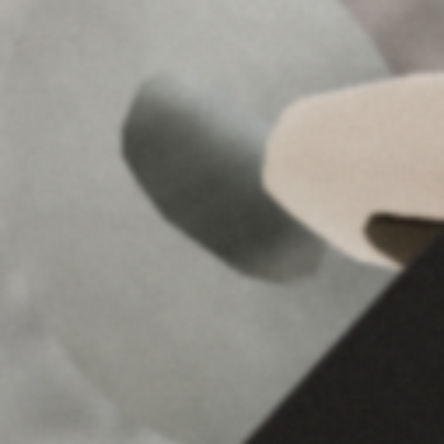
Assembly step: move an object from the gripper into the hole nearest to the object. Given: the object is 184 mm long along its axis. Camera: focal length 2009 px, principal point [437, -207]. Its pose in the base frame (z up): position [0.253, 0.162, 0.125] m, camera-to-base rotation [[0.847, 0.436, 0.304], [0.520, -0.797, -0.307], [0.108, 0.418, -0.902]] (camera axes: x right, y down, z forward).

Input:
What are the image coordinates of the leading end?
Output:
[296, 179]
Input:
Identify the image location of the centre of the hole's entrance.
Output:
[231, 178]
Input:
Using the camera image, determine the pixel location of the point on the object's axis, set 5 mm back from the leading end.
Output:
[364, 182]
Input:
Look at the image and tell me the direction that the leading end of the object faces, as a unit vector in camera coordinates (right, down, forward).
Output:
[-0.69, 0.11, 0.72]
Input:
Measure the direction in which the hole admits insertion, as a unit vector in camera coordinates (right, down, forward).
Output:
[-0.67, 0.37, 0.64]
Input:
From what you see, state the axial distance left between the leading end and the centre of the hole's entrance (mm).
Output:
7.1
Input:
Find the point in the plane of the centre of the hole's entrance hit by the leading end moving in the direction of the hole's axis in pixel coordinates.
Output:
[208, 214]
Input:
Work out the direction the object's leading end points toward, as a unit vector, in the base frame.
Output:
[-0.31, -0.67, -0.68]
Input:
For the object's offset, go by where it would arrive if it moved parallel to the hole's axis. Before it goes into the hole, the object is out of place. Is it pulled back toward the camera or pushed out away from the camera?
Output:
Pulled back
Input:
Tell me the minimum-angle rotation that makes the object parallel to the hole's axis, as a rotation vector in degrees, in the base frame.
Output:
[-14, -1, 7]
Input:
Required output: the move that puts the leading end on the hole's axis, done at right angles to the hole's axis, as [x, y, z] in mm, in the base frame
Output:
[0.7, 1.1, -2.1]
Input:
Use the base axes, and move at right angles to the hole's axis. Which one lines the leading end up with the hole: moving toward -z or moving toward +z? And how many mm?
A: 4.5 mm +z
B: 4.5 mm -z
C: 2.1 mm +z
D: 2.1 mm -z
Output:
D
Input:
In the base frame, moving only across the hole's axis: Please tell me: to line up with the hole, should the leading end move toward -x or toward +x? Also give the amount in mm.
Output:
0.7 mm +x
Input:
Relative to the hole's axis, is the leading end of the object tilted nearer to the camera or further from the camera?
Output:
further
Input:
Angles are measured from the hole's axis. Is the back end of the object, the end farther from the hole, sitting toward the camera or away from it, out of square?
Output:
Toward the camera
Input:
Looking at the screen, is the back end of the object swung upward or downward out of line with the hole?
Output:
downward
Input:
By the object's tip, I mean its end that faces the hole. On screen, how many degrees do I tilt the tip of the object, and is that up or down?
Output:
14.8°, down
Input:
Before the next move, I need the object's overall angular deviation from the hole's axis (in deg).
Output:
15.6
